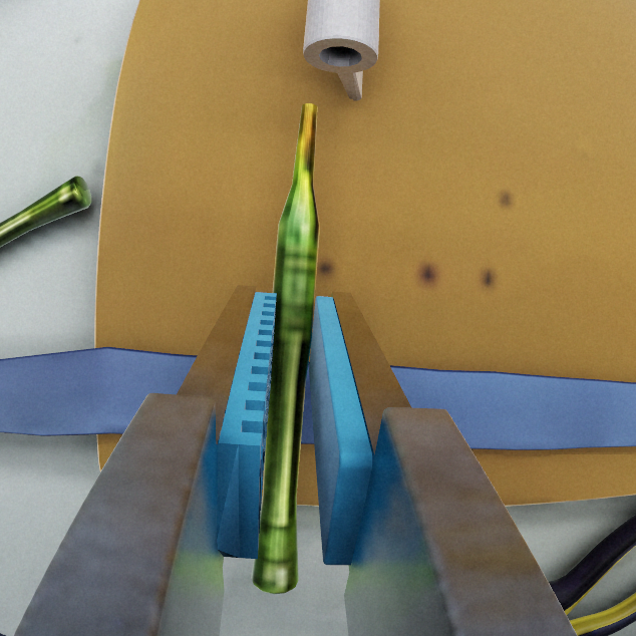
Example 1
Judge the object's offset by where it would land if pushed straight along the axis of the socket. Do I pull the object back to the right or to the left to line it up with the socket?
right
